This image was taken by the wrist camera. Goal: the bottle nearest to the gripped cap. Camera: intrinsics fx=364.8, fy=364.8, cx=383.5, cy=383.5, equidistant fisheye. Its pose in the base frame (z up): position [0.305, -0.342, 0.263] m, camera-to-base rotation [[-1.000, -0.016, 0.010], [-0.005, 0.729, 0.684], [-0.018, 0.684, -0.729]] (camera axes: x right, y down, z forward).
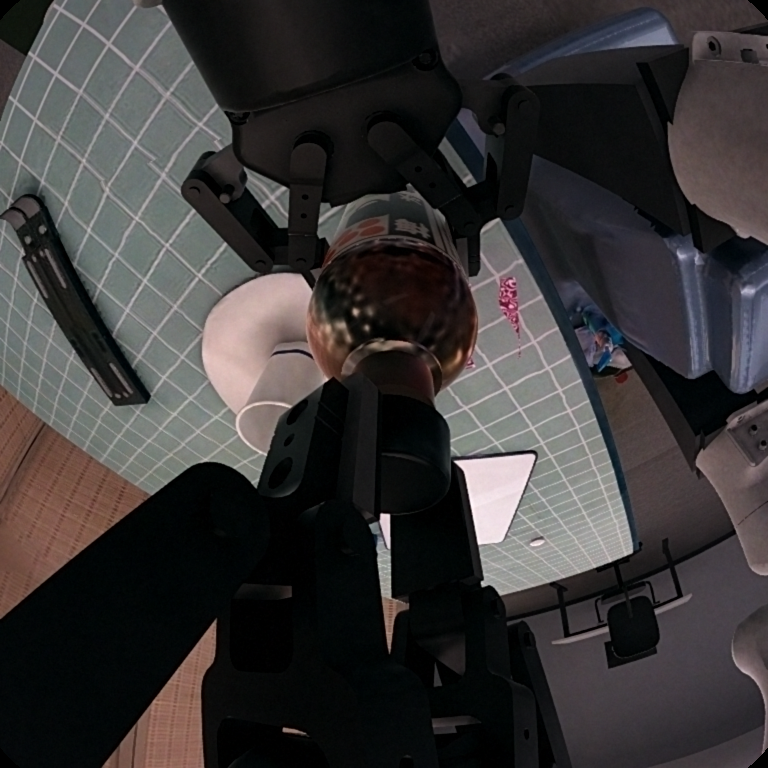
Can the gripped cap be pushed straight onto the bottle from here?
Not yet. Swing the gripped cap's back end 4.5° to the right, pivoting on its leading end. Then push it straight on.
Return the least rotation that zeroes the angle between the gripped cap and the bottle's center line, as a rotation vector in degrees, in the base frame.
[-1, -5, 0]
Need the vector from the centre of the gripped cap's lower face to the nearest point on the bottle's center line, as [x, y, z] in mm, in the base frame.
[0.4, -0.2, 0.0]
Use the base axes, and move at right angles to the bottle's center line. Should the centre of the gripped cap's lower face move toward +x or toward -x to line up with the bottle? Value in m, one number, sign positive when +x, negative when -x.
0.000
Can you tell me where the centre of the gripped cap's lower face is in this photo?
(392, 435)
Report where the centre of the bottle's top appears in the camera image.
(391, 417)
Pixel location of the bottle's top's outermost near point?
(391, 383)
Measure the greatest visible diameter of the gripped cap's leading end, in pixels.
115
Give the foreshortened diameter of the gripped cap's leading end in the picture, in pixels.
74
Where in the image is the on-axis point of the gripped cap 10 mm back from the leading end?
(389, 465)
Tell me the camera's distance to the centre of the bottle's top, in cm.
10.1 cm
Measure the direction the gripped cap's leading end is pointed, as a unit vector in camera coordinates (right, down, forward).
[0.10, -0.67, 0.74]
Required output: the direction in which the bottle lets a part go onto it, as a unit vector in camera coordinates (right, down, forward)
[0.02, -0.68, 0.73]
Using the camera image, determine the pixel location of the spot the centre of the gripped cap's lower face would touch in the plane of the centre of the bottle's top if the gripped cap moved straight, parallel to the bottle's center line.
(392, 417)
